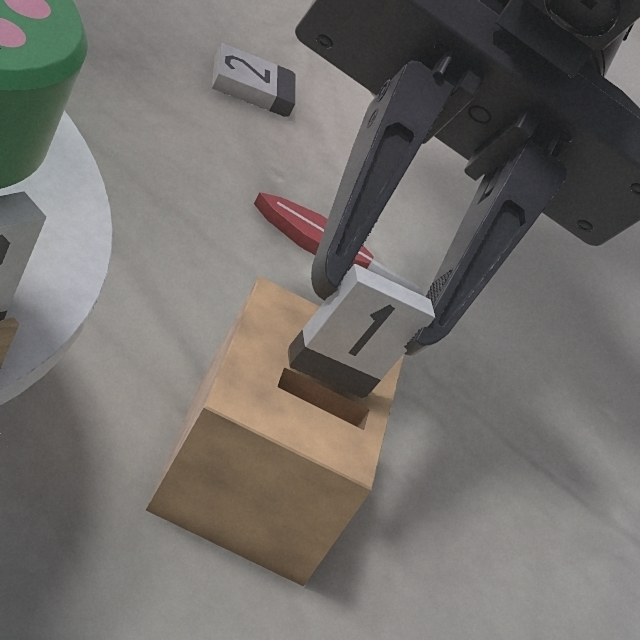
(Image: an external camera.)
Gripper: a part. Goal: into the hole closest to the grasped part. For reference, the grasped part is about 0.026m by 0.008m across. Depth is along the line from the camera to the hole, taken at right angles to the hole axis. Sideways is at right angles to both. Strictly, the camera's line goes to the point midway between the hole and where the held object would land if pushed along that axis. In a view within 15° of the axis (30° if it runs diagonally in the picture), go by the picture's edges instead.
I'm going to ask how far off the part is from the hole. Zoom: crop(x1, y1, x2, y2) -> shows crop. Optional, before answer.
crop(180, 220, 440, 480)
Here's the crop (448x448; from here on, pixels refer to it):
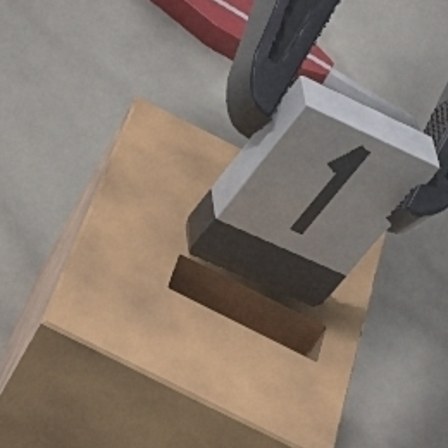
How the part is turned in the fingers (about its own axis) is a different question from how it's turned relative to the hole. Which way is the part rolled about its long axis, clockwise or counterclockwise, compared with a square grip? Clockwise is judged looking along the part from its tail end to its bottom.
counterclockwise
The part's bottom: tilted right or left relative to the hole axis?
left
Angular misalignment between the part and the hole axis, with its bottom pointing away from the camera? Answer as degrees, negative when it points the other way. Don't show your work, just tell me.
-7
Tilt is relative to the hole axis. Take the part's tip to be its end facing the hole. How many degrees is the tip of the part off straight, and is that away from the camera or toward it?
7°, toward the camera
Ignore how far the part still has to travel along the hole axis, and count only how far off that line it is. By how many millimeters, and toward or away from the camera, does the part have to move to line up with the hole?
4 mm toward the camera.
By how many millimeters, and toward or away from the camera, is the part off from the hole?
4 mm away from the camera.
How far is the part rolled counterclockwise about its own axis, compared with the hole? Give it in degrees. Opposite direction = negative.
17
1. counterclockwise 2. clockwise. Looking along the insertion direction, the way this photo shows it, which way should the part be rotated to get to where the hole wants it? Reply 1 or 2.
2
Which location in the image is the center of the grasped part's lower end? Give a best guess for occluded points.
(249, 268)
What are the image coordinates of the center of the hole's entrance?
(247, 307)
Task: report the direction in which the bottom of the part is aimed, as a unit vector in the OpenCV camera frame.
[-0.55, 0.68, 0.49]
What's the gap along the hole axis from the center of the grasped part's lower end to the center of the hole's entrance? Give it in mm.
4 mm
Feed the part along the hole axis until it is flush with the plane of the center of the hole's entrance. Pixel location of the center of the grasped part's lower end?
(239, 284)
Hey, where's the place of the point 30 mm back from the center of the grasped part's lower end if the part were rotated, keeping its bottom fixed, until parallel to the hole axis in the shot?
(330, 140)
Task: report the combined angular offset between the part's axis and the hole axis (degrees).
9°
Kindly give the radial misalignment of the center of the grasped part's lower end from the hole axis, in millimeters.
5 mm
